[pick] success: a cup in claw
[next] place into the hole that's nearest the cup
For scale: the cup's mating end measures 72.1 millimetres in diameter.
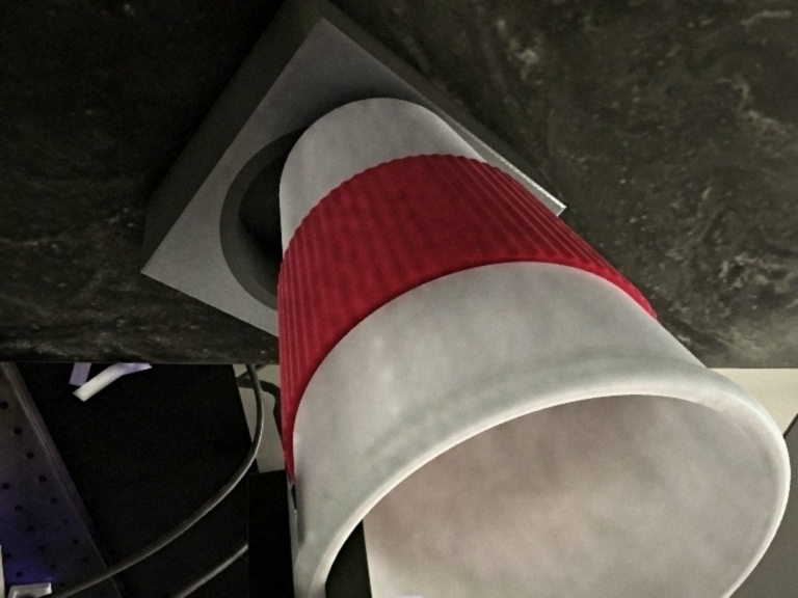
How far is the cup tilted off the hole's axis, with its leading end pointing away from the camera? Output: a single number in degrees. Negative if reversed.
2
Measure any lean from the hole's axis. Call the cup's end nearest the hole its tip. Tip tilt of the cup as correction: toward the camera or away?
As correction, the tip should be tilted 2° toward the camera.
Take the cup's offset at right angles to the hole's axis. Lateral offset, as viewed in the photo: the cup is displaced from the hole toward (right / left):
Right
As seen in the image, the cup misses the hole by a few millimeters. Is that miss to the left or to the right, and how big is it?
To the right, 18.8 mm
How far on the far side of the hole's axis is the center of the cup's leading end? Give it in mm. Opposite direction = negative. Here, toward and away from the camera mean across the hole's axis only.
-13.2
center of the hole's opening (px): (335, 230)
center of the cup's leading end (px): (375, 191)
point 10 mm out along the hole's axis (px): (339, 243)
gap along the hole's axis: 6.8 mm
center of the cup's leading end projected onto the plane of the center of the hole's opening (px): (371, 182)
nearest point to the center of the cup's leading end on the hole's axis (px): (338, 239)
